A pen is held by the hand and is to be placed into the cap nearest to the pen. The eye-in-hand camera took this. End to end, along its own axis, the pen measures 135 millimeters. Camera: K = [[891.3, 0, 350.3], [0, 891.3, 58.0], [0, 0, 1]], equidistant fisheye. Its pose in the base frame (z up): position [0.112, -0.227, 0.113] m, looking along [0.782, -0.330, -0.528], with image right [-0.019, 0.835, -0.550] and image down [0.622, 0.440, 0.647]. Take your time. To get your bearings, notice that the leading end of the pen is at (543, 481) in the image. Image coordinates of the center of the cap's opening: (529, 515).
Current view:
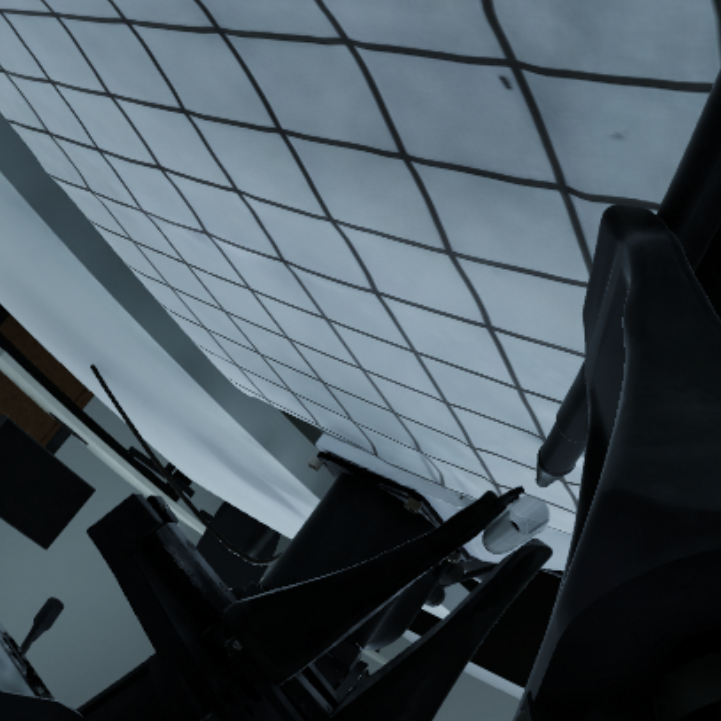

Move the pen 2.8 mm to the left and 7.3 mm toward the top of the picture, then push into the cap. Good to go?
No. That move goes the wrong way. Swing the pen's rear end 7° toward the bottom of the picture, pivoting on its leading end. Shift the pen 2.8 mm to the left and 7.3 mm toward the bottom of the picture. Then guide it straight in.
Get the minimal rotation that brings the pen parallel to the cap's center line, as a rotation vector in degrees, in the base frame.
[0, 6, -4]
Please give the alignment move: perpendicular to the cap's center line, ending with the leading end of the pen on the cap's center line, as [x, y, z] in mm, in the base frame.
[0.0, 1.7, 7.6]
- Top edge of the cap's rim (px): (528, 496)
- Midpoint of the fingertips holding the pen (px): (667, 256)
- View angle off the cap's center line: 15°
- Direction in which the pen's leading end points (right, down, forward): [-0.01, 0.71, 0.70]
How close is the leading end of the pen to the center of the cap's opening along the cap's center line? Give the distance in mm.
Unclear when looking along the axis: about 0 to 13 mm. A look from the side would help.
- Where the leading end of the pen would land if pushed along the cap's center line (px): (539, 484)
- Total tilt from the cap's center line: 7°
